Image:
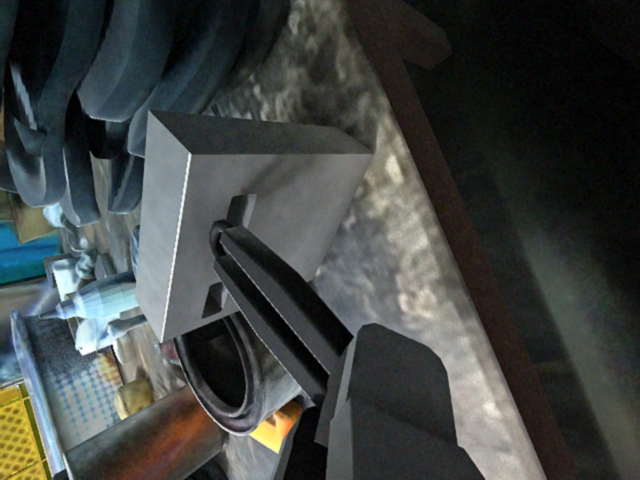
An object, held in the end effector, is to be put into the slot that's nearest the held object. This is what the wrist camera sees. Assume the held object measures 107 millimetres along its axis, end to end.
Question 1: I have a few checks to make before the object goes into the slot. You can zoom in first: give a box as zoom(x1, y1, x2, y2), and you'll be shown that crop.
zoom(90, 150, 340, 400)
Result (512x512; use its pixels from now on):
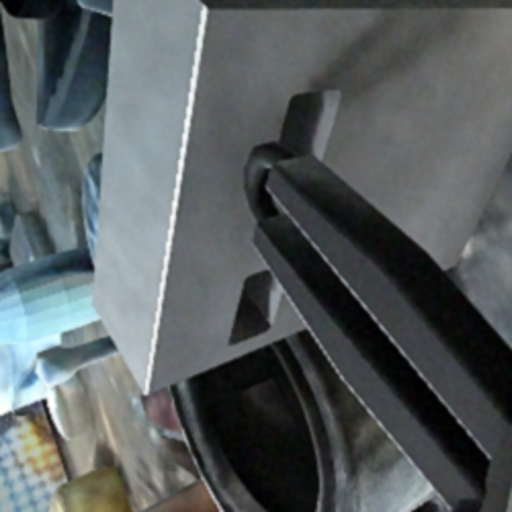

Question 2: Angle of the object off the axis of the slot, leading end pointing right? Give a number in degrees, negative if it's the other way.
0

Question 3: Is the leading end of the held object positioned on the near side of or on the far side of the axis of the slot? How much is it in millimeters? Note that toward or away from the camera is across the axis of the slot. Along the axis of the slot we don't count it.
7.9 mm to the near side

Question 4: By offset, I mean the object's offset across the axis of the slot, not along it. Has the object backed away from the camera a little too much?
No

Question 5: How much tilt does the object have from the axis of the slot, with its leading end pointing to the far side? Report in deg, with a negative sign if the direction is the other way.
0

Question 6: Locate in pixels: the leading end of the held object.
(249, 160)

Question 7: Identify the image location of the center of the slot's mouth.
(303, 144)

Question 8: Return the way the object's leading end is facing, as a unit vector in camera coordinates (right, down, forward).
[-0.66, -0.61, 0.44]

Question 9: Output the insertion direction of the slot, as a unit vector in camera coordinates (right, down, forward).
[-0.66, -0.61, 0.44]

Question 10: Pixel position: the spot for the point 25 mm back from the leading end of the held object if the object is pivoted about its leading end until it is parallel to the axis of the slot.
(341, 267)

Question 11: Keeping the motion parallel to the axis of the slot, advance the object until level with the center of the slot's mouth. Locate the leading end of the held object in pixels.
(242, 152)
